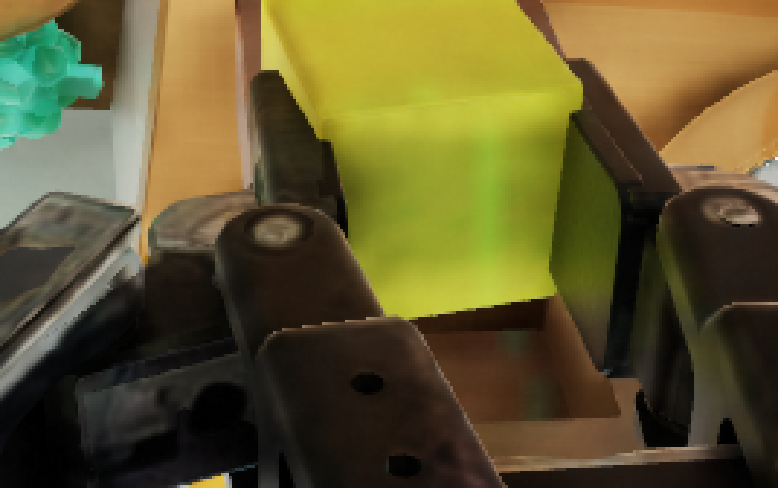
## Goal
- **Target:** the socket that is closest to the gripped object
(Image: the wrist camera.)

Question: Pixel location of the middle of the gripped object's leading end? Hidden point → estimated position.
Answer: (402, 243)

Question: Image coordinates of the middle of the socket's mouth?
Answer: (458, 326)

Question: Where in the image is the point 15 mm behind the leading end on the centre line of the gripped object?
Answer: (408, 143)

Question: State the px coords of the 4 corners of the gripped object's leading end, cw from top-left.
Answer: (262, 193), (475, 164), (558, 298), (316, 335)

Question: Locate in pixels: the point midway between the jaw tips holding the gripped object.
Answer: (419, 128)

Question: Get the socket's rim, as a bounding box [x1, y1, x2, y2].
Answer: [314, 240, 623, 428]

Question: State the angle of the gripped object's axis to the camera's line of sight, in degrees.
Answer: 52.6

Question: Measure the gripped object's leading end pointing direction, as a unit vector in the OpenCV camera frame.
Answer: [0.02, 0.84, 0.54]

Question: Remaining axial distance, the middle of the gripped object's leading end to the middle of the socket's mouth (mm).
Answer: 13.2 mm

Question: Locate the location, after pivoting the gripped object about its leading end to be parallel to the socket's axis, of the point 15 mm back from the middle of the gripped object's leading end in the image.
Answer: (410, 146)

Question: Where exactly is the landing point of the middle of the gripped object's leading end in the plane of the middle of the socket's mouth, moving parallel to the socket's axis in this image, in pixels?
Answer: (396, 321)

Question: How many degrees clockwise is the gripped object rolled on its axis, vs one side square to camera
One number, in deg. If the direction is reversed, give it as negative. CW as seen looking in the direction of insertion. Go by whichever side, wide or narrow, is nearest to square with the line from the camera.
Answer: -19.1

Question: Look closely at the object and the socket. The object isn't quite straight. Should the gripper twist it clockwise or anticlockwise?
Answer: clockwise

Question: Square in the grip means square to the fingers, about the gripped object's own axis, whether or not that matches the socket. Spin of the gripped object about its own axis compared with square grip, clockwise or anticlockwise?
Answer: anticlockwise

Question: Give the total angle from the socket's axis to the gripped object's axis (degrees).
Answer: 2.4
